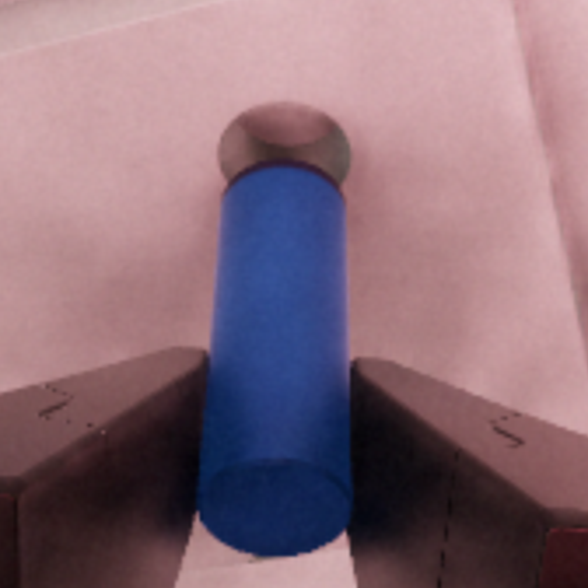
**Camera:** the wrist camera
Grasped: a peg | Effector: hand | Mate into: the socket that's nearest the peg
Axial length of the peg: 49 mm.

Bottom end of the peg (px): (283,206)
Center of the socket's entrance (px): (284,157)
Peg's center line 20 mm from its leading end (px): (280,314)
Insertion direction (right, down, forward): [0.04, -0.69, 0.72]
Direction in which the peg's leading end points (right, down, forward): [0.02, -0.69, 0.73]
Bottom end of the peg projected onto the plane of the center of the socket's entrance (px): (284,187)
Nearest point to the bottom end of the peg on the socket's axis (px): (283,176)
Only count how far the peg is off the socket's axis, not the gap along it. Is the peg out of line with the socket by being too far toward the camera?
No
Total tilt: 1°
